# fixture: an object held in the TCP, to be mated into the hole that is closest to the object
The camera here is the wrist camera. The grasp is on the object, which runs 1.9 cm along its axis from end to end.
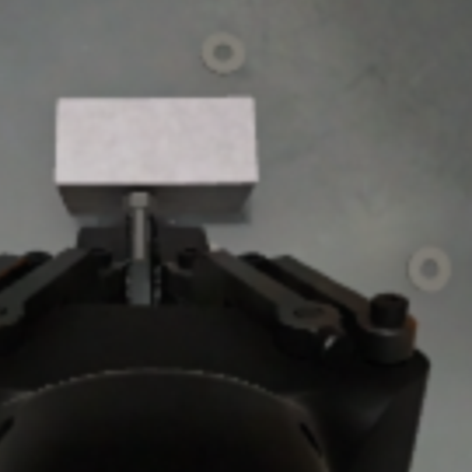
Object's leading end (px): [139, 196]
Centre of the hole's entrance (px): [139, 196]
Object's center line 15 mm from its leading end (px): [139, 246]
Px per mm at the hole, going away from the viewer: 0.8
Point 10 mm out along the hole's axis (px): [139, 228]
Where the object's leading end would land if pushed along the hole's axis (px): [139, 192]
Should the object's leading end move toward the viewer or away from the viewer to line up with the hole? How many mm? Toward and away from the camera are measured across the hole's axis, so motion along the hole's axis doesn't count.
Can't tell exactly from this view: somewhere between 11.0 mm toward and 8.0 mm away. I'd look again from closer, or from another side.
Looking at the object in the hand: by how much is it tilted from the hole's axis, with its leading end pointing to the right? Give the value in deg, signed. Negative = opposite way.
0
